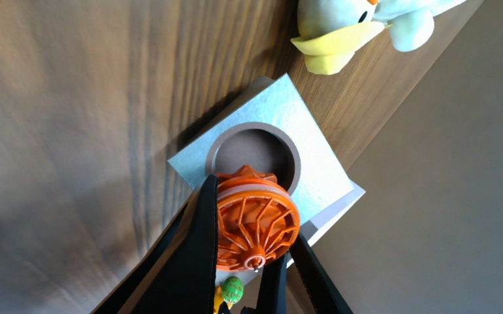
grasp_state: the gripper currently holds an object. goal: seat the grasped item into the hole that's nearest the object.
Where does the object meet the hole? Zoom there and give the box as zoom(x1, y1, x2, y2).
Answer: zoom(140, 80, 370, 310)
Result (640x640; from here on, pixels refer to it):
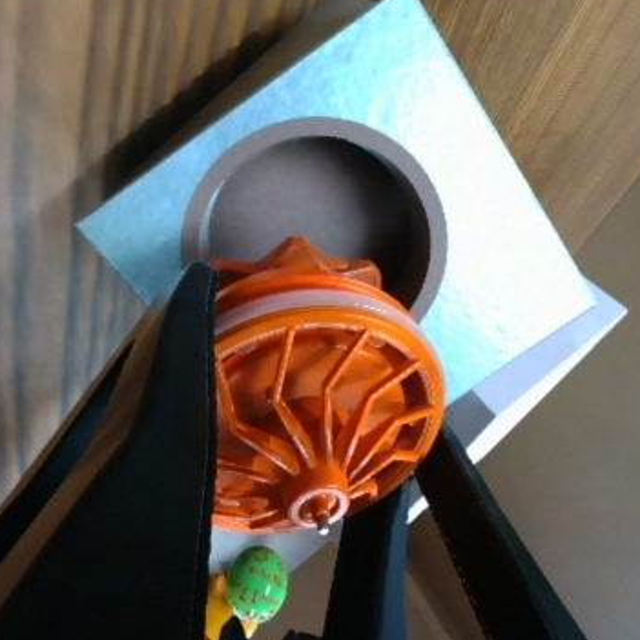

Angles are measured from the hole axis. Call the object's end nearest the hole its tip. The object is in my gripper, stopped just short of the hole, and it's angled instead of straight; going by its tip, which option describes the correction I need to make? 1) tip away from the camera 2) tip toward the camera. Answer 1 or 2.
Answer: 1

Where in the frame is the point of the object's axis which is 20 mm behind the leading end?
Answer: (300, 418)

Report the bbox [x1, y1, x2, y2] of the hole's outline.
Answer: [199, 136, 431, 359]

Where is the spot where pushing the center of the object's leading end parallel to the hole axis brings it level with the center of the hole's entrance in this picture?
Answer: (283, 315)

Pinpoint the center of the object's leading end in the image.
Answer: (284, 342)

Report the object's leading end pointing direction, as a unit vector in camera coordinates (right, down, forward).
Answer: [-0.19, -0.40, 0.90]

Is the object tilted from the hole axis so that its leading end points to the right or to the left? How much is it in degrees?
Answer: 4.8° left

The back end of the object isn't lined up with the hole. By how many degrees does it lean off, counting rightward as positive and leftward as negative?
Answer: +4.8°

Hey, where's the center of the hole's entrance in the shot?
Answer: (317, 253)

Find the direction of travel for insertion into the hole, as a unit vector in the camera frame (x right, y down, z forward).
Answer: [-0.08, -0.20, 0.98]

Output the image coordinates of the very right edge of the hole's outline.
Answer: (430, 235)

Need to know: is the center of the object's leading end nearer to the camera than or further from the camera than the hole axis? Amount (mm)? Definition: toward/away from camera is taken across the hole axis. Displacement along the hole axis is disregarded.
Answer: 14.1 mm further

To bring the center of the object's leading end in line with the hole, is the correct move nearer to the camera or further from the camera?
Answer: Nearer

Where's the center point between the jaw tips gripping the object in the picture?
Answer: (306, 350)

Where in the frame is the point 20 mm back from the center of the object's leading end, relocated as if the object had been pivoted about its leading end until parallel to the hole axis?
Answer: (286, 398)
